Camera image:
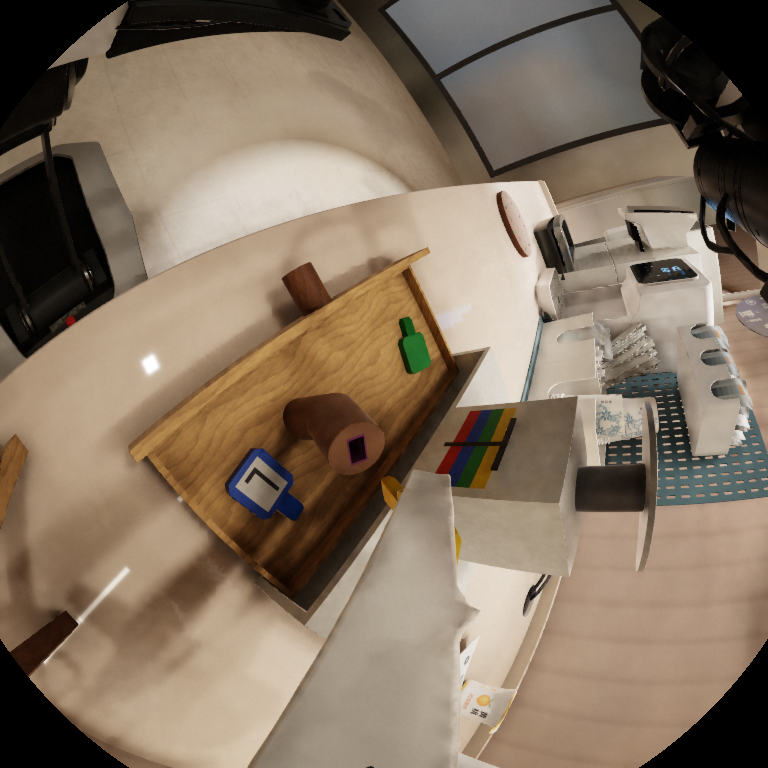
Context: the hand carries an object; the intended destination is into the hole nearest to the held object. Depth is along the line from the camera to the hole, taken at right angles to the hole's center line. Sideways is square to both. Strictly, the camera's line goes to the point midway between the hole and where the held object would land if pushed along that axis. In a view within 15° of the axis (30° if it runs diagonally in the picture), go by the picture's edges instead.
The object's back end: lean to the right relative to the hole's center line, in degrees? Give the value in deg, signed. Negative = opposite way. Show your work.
Leading end at [385, 484]
10 mm back along its center line: [400, 501]
If it were straight, that would be at [400, 502]
The difference has a component of 0.0 px to the left
At about 2.92 px/mm, that's 0.0 / 2.92 = 0.0 mm
Its back end leans asin(0.0 / 10) = 0° that way
So: 0

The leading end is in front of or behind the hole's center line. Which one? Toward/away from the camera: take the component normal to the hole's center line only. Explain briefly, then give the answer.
Leading end at [385, 484], hole at [357, 450]
Gap along the axis ≈ 15.9 mm
Pushed straight in, it lands at [365, 459]
Its miss has a component of 12.0 px away from the viewer
Scale that way ≈ 1.79 px/mm
Offset = 12.0 / 1.79 = 6.7 mm
So: Behind

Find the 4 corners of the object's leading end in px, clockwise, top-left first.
[379, 478], [389, 473], [391, 490], [381, 494]

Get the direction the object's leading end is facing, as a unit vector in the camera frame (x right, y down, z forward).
[-0.50, -0.39, 0.78]
